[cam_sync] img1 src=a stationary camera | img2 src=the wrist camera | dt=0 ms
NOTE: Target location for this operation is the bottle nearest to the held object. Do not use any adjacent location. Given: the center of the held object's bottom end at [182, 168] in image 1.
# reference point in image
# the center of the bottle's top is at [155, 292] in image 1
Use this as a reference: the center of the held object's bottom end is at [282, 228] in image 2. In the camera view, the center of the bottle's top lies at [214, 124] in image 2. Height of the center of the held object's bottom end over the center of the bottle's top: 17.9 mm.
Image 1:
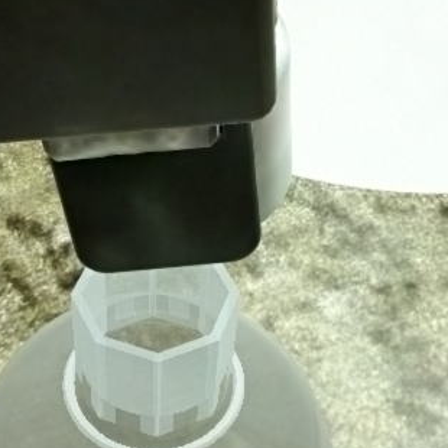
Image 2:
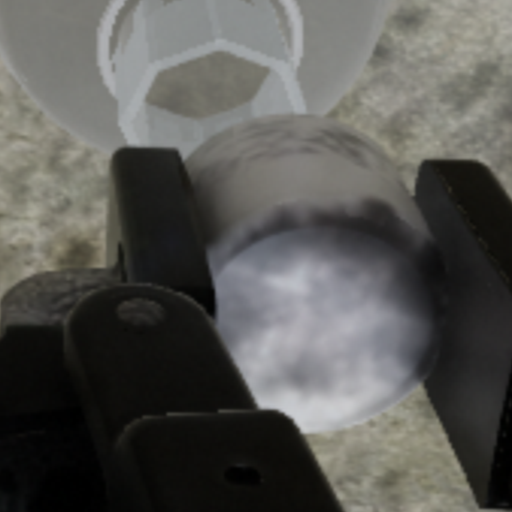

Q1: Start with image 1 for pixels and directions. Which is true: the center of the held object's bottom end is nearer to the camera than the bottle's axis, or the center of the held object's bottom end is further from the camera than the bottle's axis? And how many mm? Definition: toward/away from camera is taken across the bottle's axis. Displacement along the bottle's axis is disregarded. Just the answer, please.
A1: 6.4 mm further

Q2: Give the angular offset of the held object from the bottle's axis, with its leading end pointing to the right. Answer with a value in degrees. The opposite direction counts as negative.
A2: 6

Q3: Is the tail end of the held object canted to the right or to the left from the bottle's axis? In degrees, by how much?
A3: 6° left
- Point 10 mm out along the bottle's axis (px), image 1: [155, 245]
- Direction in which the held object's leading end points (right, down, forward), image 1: [0.08, 0.64, 0.76]
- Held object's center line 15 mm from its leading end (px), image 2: [303, 292]
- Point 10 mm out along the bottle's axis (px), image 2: [222, 164]
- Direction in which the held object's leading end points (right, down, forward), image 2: [0.06, -0.43, 0.90]
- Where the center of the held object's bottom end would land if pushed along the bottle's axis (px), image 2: [263, 150]
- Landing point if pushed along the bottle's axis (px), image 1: [180, 257]

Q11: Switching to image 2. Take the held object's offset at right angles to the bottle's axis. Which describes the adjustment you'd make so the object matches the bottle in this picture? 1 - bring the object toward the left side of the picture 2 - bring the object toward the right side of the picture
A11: 1
